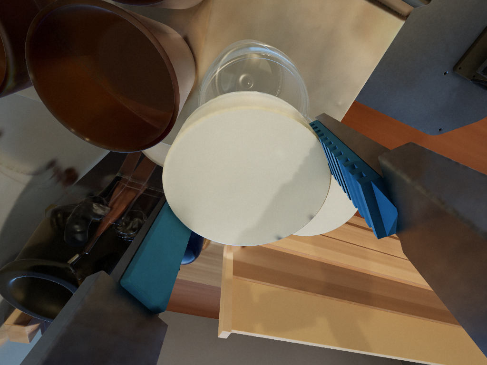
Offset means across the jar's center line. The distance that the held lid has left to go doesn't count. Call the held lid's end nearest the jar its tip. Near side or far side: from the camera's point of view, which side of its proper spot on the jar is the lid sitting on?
Far side
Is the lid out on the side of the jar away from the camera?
Yes
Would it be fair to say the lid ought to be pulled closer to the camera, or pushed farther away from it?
pulled
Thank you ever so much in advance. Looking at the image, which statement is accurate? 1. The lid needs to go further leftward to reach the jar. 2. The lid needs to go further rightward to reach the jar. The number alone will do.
2
